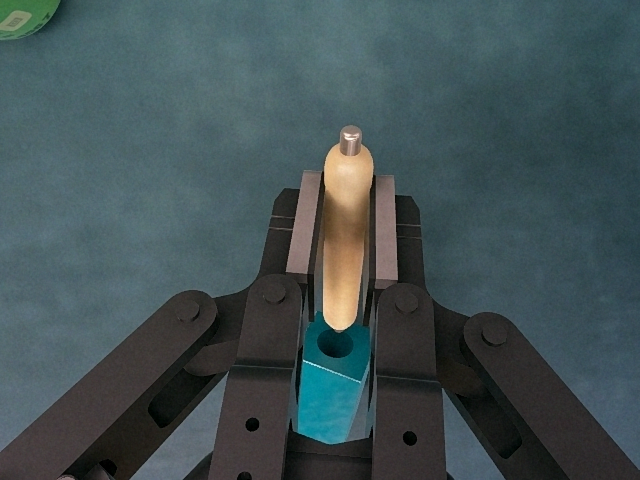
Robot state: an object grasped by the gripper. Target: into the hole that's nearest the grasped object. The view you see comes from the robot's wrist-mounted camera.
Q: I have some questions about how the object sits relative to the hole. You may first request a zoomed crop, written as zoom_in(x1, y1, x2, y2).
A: zoom_in(250, 220, 450, 420)
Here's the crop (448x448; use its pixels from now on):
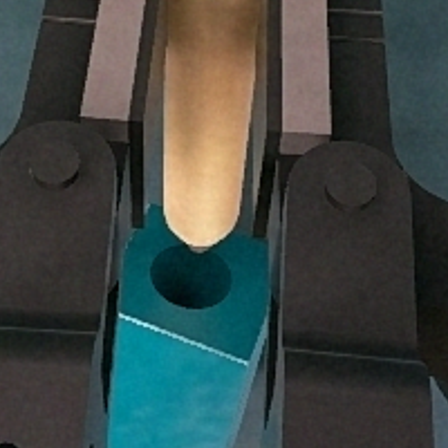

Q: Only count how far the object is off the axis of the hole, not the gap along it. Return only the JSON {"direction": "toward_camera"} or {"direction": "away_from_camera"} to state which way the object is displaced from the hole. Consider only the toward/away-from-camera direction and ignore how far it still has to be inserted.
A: {"direction": "away_from_camera"}

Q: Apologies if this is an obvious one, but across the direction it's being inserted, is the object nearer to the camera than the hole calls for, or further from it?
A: further

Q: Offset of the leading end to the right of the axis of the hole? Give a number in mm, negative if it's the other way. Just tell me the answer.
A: 0

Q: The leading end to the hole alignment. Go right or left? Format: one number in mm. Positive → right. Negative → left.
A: 0

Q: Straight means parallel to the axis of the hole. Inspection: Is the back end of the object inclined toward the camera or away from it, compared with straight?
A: The back end is inclined 14° toward the camera.

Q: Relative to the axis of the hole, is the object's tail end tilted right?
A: No
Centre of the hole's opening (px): [191, 275]
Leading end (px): [199, 244]
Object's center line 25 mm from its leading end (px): [203, 168]
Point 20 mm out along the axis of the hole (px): [208, 194]
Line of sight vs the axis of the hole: 41 degrees
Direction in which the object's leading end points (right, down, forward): [0.00, 0.63, 0.78]
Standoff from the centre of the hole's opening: 2 mm
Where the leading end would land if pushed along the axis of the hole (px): [197, 251]
